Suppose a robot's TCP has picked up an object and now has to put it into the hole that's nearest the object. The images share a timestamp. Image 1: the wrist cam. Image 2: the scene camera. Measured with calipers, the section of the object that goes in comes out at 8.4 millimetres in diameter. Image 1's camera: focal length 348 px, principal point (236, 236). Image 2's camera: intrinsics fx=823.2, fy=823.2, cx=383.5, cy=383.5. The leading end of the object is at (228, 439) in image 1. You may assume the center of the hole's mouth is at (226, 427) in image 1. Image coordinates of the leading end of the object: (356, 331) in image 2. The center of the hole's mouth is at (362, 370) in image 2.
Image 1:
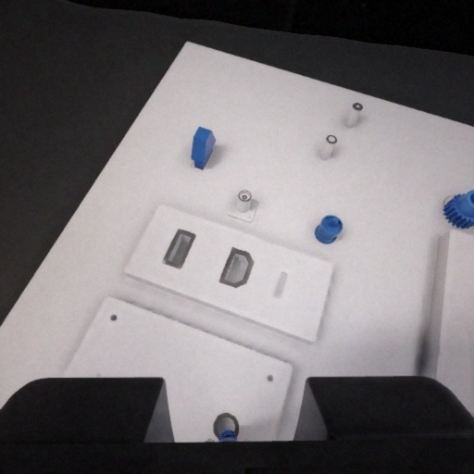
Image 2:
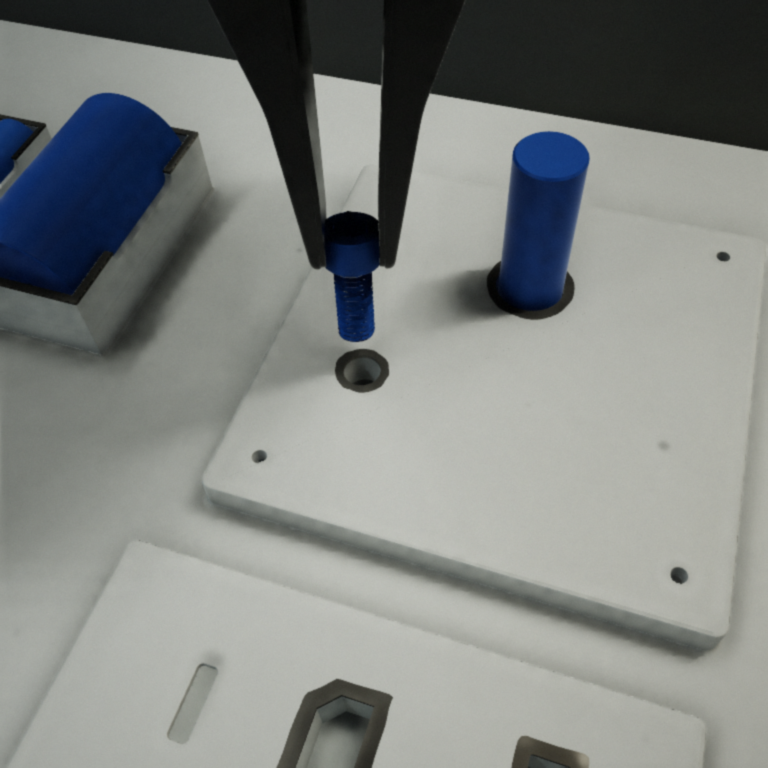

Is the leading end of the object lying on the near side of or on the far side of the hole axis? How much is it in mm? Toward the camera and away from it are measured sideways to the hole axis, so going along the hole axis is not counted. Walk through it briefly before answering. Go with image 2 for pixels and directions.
Leading end at (356, 331), hole at (362, 370)
Gap along the axis ≈ 8.9 mm
Pushed straight in, it lands at (359, 355)
Its miss has a component of 14.8 px to the far side
Scale that way ≈ 3.37 px/mm
Offset = 14.8 / 3.37 = 4.4 mm
So: Far side, 4.4 mm
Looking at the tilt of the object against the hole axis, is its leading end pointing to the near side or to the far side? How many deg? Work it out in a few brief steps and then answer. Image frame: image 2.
Leading end at (356, 331)
20 mm back along its center line: (353, 260)
If it were straight, that would be at (350, 271)
The difference has a component of 12.8 px to the far side
At about 3.45 px/mm, that's 12.8 / 3.45 = 3.7 mm
Its rear end leans asin(3.7 / 20) = 11° that way, so its leading end points to the near side
So: Near side, 11°
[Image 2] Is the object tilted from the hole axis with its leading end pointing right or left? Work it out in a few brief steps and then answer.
Leading end at (356, 331)
20 mm back along its center line: (353, 260)
If it were straight, that would be at (350, 271)
The difference has a component of 3.5 px right
At about 4.73 px/mm, that's 3.5 / 4.73 = 0.7 mm
Its rear end leans asin(0.7 / 20) = 2° that way, so its leading end points left
So: Left
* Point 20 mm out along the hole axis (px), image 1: (227, 430)
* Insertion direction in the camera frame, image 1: [-0.06, 0.42, 0.90]
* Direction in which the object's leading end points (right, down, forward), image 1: [-0.03, 0.25, 0.97]
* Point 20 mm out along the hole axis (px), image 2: (356, 315)
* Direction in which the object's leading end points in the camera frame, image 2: [0.02, 0.72, 0.69]
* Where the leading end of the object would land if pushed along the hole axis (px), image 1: (227, 437)
